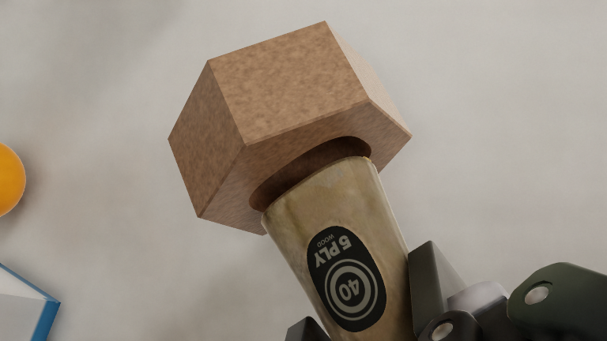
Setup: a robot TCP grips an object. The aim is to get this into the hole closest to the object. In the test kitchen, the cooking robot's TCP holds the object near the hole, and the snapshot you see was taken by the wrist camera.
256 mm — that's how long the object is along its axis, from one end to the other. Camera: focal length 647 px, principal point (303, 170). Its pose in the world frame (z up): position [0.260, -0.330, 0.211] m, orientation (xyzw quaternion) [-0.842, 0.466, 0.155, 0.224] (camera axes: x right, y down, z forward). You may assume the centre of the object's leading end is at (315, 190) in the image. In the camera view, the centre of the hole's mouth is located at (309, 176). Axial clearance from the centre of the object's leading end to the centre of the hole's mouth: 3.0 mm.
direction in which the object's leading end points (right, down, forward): [-0.40, -0.82, 0.41]
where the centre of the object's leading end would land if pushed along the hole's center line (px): (311, 181)

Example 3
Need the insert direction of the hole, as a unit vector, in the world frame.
[0.47, 0.88, 0.00]

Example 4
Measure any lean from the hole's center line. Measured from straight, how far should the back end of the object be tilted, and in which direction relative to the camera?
2°, toward the camera

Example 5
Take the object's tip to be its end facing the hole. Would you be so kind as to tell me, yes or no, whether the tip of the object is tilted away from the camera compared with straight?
No

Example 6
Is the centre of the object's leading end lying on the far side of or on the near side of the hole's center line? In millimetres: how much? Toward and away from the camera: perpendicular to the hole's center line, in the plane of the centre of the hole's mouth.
3.1 mm to the far side

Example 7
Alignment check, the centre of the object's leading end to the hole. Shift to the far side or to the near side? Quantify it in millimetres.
3.1 mm to the near side

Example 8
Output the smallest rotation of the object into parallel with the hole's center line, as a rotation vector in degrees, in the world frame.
[-1, 1, 0]

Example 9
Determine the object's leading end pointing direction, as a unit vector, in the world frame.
[0.47, 0.88, 0.03]
